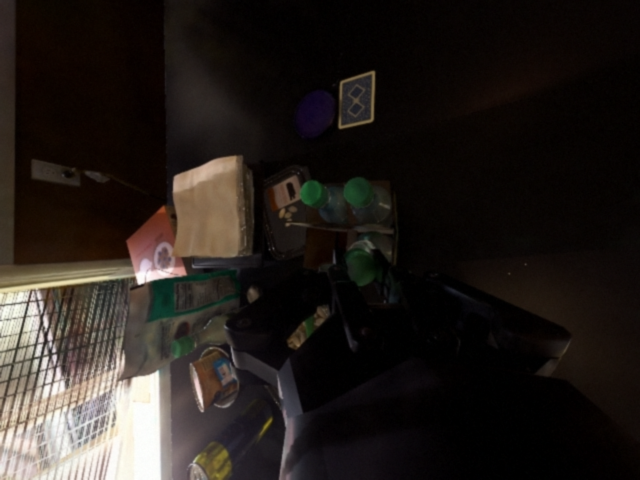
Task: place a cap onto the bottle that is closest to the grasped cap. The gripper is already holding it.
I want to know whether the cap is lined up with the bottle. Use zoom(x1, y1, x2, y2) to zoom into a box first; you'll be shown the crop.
zoom(310, 210, 410, 310)
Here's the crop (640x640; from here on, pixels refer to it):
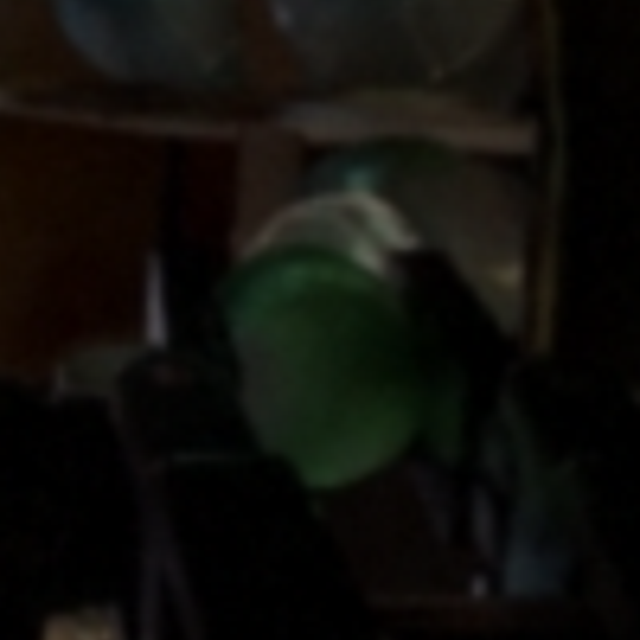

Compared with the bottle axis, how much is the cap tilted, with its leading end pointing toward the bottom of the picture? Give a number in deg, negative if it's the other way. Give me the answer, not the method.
-16

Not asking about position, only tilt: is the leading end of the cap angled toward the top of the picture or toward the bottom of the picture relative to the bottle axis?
up

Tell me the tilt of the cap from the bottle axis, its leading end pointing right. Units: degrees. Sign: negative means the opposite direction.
-23

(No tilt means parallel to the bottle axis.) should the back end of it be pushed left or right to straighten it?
left

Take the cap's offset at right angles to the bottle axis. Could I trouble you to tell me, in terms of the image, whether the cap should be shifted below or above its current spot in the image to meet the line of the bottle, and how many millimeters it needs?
Above, 6.6 mm

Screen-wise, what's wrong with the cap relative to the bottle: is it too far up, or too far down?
It's too far down on the screen.
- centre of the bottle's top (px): x=309, y=277
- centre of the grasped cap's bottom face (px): x=296, y=333
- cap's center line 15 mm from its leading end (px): x=317, y=378
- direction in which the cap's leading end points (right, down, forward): [0.01, -0.25, 0.97]
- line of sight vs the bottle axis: 14°
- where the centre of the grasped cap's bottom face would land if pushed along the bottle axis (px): x=326, y=324
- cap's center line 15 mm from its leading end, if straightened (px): x=265, y=343
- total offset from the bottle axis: 7.0 mm
